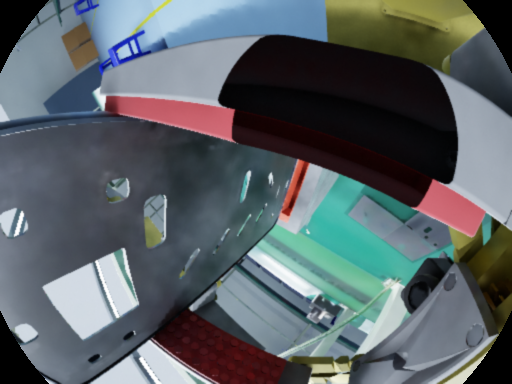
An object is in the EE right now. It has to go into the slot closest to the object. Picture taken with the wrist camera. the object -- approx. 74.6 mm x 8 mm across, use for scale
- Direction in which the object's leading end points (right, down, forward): [0.45, -0.23, 0.86]
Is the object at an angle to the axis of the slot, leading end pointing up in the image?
Yes
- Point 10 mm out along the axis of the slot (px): [294, 181]
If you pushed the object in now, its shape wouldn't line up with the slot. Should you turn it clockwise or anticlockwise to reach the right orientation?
Turn it clockwise.
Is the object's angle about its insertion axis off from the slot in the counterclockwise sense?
Yes.
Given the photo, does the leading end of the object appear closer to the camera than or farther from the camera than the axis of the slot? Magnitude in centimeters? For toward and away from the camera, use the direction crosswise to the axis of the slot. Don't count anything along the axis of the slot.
0.39 cm closer
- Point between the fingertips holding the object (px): [129, 232]
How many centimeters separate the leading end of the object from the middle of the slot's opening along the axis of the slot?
Can't tell exactly from this far: probably 2.20 to 4.10 cm. A closer look would help.
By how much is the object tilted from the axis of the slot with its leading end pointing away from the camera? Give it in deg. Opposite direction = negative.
3
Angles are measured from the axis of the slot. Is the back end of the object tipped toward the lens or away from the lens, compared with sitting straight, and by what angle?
Toward the lens, 3°
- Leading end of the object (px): [285, 181]
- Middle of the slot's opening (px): [297, 179]
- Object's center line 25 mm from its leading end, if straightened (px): [270, 187]
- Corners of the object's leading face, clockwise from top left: [293, 136], [303, 139], [277, 220], [269, 216]
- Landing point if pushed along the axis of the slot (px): [300, 175]
